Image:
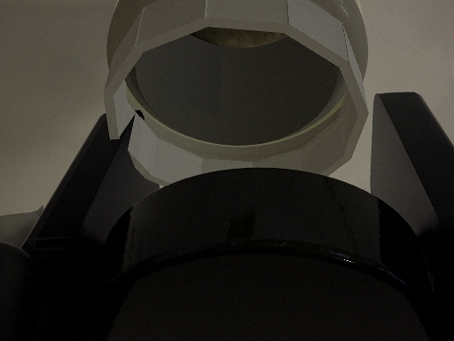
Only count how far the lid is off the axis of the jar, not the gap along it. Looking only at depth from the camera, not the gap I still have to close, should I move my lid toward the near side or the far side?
Toward the near side.
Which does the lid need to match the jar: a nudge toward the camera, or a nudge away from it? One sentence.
It needs a nudge toward the camera.
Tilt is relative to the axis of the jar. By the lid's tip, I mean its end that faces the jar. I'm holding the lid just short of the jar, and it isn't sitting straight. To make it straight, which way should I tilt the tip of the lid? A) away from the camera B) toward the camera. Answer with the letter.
B
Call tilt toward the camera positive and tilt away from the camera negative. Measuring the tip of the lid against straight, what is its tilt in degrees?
-7.6°
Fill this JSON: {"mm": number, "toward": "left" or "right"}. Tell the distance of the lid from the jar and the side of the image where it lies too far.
{"mm": 4, "toward": "right"}
